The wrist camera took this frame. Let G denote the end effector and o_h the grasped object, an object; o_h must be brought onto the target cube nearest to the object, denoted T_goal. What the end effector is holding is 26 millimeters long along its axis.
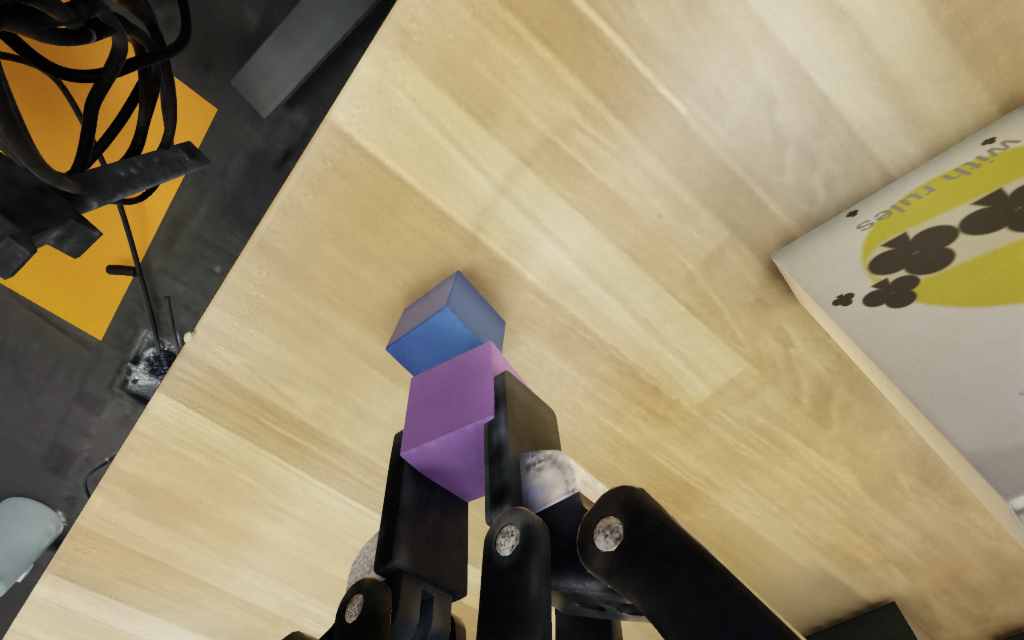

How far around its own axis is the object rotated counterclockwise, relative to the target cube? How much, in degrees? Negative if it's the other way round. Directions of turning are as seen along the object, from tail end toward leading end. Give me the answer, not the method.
-8
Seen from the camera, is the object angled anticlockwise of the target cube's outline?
No
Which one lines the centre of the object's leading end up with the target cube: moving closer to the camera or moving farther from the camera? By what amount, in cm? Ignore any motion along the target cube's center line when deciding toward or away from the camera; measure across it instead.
Farther, 0.4 cm
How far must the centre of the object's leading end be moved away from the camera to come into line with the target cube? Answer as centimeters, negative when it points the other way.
0.4
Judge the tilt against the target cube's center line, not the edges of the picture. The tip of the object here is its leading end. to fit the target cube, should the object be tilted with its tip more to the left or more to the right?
right
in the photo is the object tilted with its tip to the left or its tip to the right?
left
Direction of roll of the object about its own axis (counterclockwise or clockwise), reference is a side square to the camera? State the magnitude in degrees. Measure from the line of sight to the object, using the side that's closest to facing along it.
Counterclockwise, 33°
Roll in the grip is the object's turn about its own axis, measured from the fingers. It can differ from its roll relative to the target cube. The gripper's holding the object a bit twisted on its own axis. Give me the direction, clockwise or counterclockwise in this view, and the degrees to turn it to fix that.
Counterclockwise, 8°
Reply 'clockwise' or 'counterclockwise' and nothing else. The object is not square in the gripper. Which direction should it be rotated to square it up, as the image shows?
counterclockwise
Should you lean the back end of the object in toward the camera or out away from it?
toward
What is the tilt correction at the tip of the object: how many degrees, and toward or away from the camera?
7° away from the camera
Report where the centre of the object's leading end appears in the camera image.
(475, 387)
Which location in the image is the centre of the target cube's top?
(443, 357)
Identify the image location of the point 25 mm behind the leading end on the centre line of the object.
(475, 463)
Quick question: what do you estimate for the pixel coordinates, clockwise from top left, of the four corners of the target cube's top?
(383, 349), (446, 305), (502, 365), (439, 403)
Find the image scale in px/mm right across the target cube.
3.3
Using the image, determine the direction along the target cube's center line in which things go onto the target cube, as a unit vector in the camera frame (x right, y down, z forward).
[0.05, -0.50, 0.86]
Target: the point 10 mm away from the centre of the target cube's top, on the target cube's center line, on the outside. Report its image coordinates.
(437, 377)
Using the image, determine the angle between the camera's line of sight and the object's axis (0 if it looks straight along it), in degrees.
46°
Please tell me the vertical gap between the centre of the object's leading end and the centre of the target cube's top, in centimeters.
1.6 cm
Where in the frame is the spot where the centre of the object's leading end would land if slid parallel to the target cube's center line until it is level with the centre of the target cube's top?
(481, 355)
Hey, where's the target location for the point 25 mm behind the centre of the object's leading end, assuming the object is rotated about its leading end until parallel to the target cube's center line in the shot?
(463, 452)
